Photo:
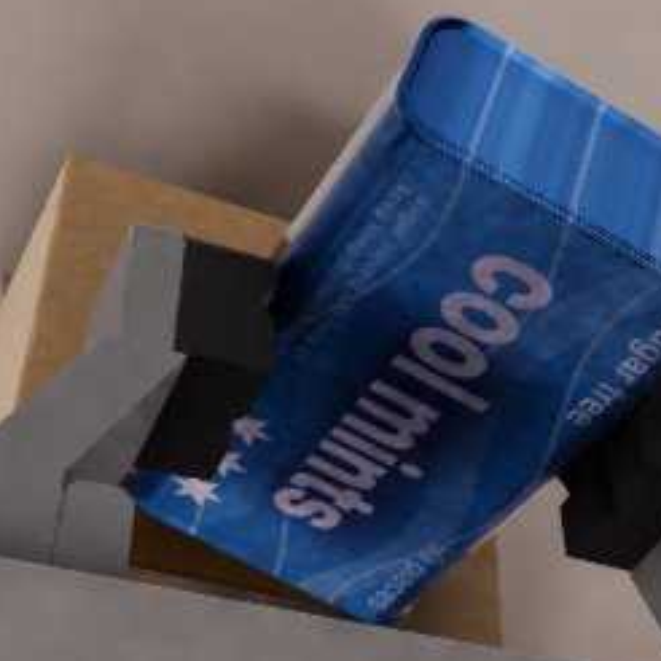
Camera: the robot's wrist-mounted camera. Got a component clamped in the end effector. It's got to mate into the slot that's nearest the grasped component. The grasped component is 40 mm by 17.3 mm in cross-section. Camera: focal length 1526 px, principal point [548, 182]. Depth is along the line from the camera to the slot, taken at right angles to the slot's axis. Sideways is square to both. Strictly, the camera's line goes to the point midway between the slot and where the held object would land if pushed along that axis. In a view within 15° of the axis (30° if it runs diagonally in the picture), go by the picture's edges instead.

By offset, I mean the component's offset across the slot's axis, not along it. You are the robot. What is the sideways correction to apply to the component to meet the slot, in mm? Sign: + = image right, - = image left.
-2.8 mm
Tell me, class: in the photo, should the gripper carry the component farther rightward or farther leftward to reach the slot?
It should carry it farther leftward.
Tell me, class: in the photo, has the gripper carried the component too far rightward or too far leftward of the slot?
It has carried it too far rightward.
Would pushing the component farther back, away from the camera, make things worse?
Yes
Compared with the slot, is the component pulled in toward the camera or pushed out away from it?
Pushed out
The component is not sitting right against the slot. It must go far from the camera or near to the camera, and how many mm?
Near to the camera, by 2.7 mm.
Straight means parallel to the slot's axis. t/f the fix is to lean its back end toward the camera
false
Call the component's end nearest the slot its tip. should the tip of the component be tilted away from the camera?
no
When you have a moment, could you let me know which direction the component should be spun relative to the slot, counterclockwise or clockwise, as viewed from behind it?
Counterclockwise
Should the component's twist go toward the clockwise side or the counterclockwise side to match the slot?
counterclockwise
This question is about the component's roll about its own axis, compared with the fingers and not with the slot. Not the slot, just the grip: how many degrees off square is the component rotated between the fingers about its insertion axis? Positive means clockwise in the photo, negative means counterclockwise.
15°
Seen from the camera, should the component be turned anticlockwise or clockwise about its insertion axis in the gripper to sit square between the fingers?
Anticlockwise
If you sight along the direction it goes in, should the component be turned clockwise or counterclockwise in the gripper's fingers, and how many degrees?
Counterclockwise, 15 degrees
